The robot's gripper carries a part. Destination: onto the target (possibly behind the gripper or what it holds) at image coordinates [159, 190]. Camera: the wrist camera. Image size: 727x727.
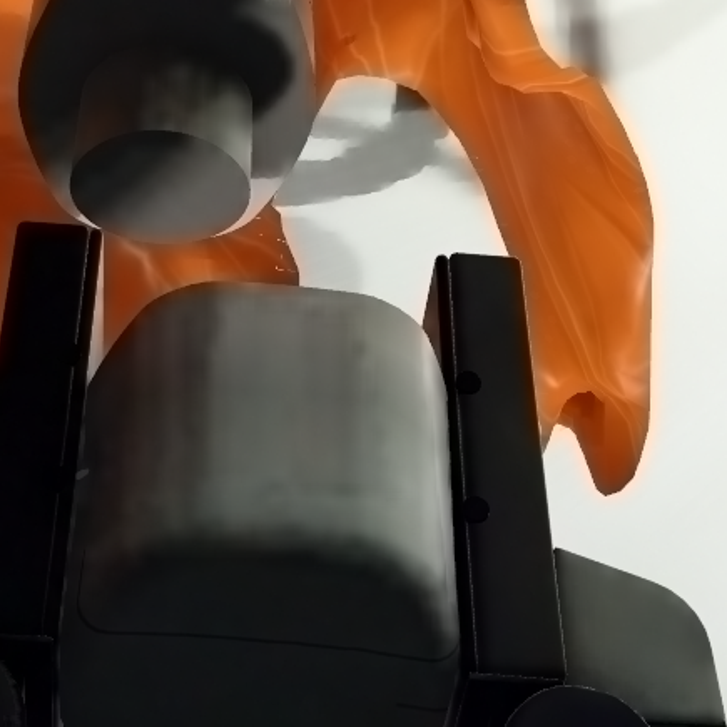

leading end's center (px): [261, 445]
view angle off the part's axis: 59 degrees
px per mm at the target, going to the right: 10.0
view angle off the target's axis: 51 degrees
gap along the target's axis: 32.3 mm
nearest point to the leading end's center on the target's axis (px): [137, 487]
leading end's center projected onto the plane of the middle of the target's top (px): [266, 146]
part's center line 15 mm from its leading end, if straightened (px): [258, 622]
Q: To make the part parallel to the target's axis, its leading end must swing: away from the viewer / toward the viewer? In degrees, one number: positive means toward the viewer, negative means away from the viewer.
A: 0
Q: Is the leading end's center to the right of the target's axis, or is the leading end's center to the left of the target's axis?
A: right
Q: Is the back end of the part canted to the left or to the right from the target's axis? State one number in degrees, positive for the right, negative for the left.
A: -1
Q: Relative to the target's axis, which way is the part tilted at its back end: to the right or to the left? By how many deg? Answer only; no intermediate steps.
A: 1 degree left
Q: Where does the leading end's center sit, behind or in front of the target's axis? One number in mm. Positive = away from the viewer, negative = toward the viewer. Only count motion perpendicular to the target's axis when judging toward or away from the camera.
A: -7.4
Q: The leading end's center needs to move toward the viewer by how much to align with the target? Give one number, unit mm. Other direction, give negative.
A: -7.4
